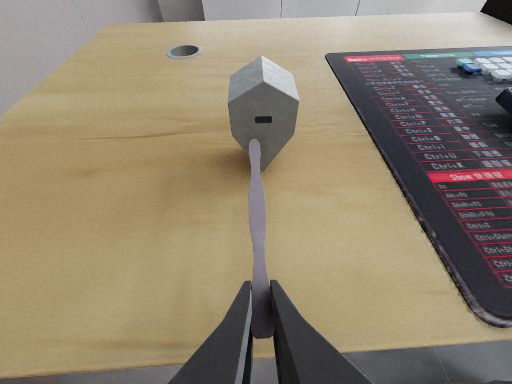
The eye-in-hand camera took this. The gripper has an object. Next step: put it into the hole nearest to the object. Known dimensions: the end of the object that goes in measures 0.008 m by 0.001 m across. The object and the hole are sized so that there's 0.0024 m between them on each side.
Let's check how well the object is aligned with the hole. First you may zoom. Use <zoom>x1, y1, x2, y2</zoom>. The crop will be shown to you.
<zoom>210, 90, 310, 190</zoom>
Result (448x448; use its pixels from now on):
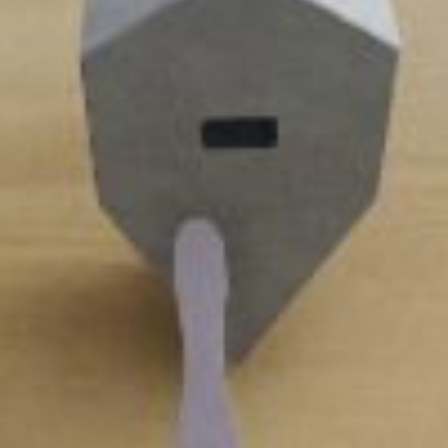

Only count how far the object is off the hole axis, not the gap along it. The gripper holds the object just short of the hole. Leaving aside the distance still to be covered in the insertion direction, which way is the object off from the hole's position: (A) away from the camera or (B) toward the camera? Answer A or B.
A

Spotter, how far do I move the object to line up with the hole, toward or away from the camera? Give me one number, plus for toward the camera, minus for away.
+4.0 mm

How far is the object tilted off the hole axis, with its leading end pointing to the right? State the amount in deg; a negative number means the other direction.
-1

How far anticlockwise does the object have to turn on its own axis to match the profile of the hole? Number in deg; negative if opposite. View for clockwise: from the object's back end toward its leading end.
-1

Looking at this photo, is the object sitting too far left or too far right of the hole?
It's sitting too far left.

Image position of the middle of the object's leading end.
(196, 219)

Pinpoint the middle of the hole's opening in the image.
(239, 133)

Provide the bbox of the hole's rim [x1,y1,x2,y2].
[200, 116, 278, 149]

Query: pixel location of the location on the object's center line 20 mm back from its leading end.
(201, 307)

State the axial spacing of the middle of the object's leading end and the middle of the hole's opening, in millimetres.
16.6

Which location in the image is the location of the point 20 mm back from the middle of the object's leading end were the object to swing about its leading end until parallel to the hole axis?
(199, 306)

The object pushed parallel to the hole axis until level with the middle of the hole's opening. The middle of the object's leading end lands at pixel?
(195, 156)
